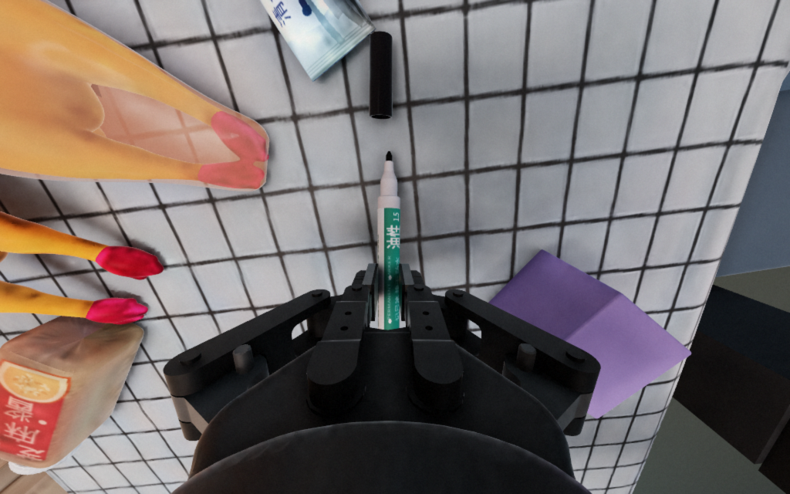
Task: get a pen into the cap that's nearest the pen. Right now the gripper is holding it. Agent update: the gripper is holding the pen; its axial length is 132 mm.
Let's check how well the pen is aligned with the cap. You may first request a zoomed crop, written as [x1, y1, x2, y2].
[340, 100, 460, 220]
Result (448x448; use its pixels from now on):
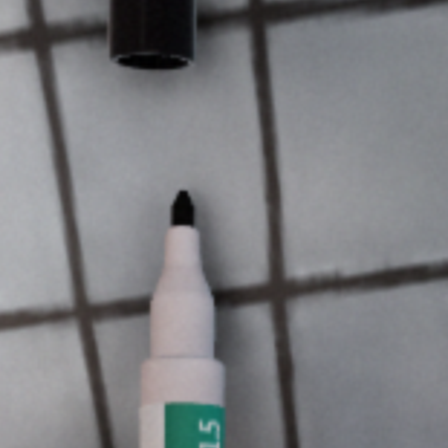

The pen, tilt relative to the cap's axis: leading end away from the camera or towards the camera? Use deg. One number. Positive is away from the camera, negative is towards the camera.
19

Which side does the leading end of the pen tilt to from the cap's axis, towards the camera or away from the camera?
away

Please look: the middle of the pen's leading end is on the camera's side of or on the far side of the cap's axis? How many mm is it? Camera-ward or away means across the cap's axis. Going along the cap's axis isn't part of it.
Unclear from this view: probably between 4.0 mm to the camera's side and 7.0 mm to the far side. A closer look or another angle would help.

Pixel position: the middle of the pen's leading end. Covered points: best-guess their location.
x=182, y=191

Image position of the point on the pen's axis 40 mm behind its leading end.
x=182, y=411

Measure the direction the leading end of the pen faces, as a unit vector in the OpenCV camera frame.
[0.00, -1.00, -0.02]

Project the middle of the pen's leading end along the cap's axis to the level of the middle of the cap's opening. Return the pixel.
x=184, y=65

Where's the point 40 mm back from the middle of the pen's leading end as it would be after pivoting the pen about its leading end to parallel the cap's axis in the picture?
x=180, y=410
